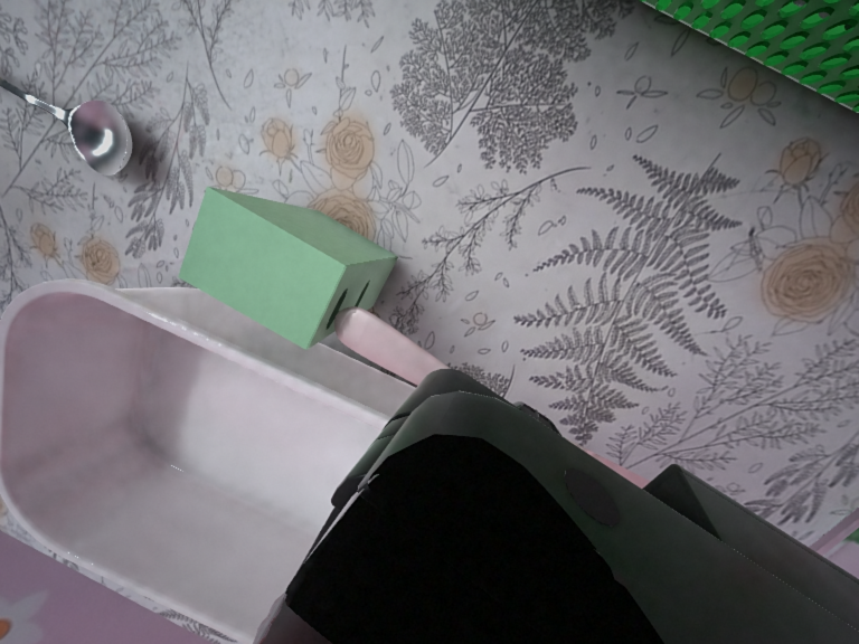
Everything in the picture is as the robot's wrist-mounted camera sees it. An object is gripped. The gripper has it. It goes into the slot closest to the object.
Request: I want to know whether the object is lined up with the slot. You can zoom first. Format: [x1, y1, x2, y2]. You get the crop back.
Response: [270, 240, 460, 430]
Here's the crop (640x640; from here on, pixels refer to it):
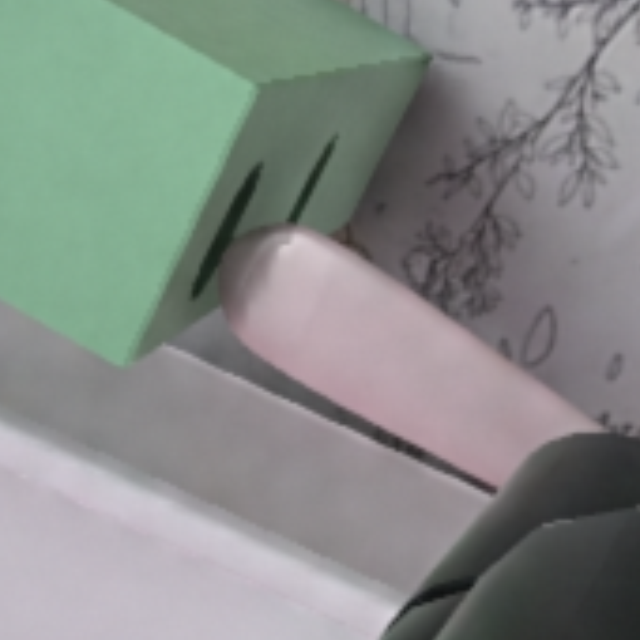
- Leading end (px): (223, 255)
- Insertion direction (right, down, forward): [-0.87, -0.50, -0.02]
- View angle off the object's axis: 73.3°
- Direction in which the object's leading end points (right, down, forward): [-0.86, -0.51, 0.04]
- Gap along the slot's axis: 1 mm
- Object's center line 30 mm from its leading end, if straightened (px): (460, 390)
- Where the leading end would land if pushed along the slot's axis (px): (214, 250)
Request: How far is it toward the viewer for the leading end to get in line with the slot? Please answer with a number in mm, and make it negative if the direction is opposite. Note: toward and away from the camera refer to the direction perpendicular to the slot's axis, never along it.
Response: 0
